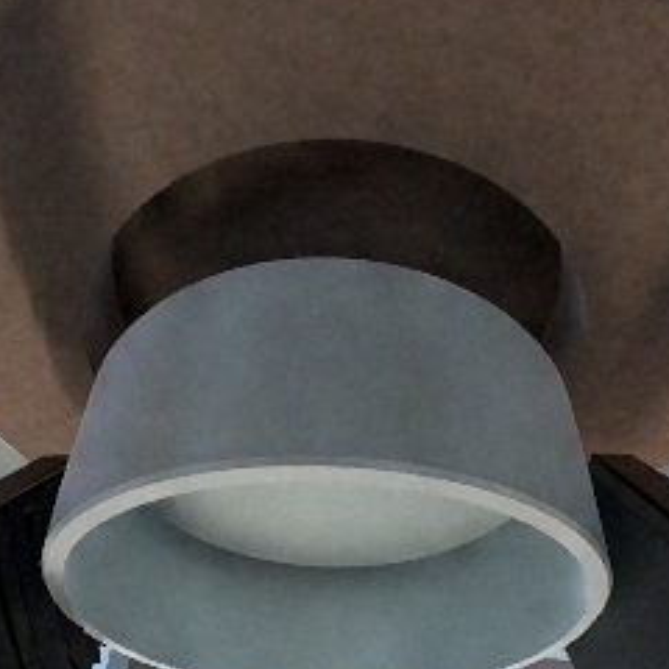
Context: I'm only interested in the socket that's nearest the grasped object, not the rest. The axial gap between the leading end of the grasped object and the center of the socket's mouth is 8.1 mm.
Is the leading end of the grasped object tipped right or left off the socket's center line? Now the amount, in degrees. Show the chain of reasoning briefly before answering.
Leading end at [329, 447]
20 mm back along its center line: [324, 574]
If it were straight, that would be at [327, 575]
The difference has a component of 2.9 px left
At about 7.84 px/mm, that's 2.9 / 7.84 = 0.4 mm
Its back end leans asin(0.4 / 20) = 1° that way, so its leading end points right
=> 1 deg right
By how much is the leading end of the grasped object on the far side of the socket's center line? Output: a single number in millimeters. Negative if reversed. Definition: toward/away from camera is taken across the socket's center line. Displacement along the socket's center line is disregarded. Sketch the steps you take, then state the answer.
Leading end at [329, 447], socket at [333, 370]
Gap along the axis ≈ 8.1 mm
Pushed straight in, it lands at [330, 404]
Its miss has a component of 33.8 px farther from the camera
Scale that way ≈ 4.48 px/mm
Offset = 33.8 / 4.48 = 7.5 mm
=> 7.5
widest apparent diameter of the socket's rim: 504 px
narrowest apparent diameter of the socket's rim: 361 px
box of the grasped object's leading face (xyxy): [95, 251, 566, 555]
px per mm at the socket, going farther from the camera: 4.8
